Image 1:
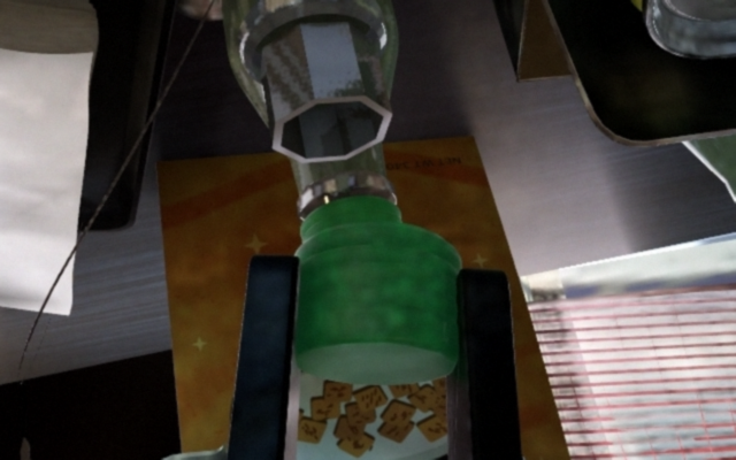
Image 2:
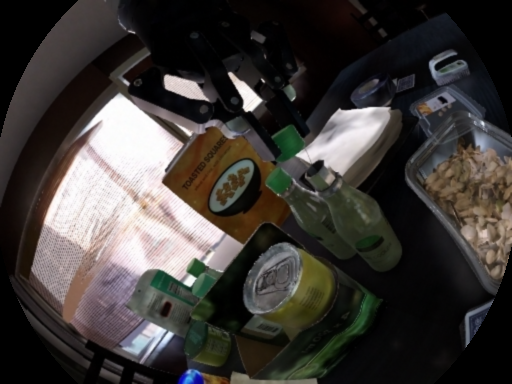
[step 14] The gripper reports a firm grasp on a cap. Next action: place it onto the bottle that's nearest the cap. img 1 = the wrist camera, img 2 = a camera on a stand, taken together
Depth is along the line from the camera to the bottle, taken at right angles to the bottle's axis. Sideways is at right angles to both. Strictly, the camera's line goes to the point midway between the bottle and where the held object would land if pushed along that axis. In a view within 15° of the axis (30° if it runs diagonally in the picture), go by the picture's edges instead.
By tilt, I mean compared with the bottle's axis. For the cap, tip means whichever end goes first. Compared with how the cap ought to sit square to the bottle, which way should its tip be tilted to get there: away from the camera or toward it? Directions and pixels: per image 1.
Toward it

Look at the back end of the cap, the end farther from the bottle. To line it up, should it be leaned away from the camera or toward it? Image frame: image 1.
Away

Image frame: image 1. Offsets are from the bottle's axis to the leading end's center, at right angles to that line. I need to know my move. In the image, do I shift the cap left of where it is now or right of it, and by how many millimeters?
Left of it, 3.1 mm

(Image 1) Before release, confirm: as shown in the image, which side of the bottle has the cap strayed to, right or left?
Right

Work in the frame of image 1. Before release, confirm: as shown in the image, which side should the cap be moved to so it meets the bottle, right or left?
Left

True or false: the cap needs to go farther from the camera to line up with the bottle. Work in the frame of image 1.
False

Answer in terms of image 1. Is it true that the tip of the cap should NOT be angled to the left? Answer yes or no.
no

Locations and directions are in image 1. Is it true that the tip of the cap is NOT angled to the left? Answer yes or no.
yes
